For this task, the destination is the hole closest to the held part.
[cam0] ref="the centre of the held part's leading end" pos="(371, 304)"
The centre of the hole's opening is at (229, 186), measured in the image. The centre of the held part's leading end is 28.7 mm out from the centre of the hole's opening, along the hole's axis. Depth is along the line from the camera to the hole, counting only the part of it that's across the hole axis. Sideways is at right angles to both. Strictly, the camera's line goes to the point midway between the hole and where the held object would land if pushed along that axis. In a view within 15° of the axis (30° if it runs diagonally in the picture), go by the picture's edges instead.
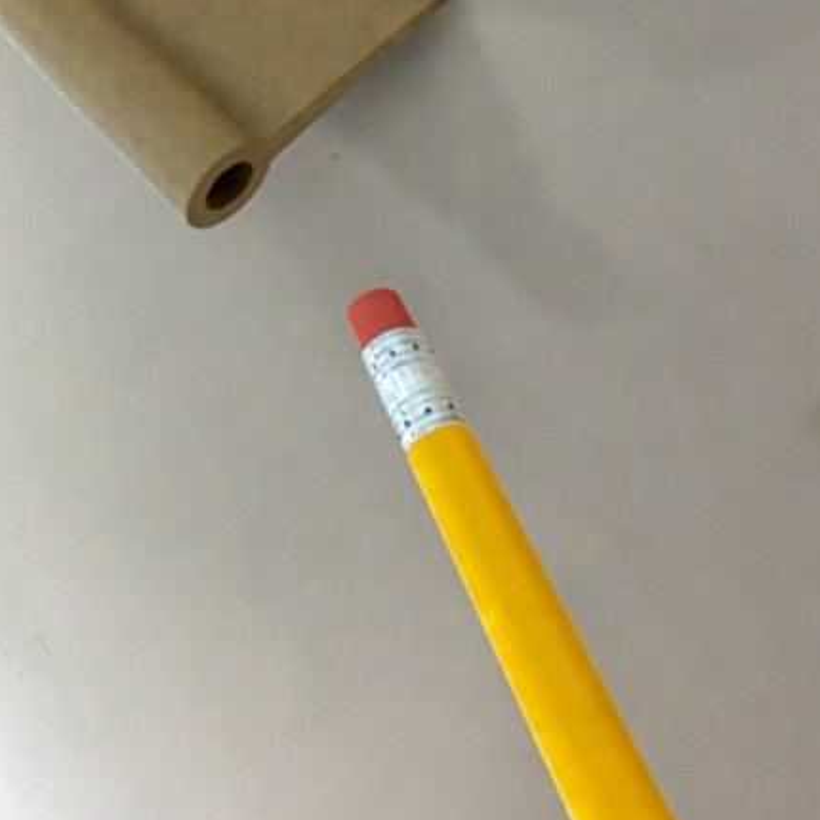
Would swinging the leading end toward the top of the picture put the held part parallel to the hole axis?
No

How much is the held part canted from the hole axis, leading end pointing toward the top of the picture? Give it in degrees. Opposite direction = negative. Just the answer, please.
+18

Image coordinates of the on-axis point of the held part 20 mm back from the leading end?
(446, 457)

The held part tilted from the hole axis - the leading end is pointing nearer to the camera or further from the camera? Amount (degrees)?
Further, 18°

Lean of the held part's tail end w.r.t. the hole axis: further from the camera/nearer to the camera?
Nearer

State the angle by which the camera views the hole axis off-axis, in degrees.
63°

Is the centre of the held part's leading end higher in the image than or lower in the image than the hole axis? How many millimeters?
Higher, 1.7 mm

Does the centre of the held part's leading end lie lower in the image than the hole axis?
No

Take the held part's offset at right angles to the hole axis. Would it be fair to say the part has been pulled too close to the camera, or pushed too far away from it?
pulled

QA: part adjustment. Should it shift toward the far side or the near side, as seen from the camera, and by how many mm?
Far side, 8.8 mm

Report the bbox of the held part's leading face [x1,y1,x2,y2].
[345, 285, 398, 322]

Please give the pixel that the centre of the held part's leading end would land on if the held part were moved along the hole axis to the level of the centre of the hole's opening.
(216, 156)
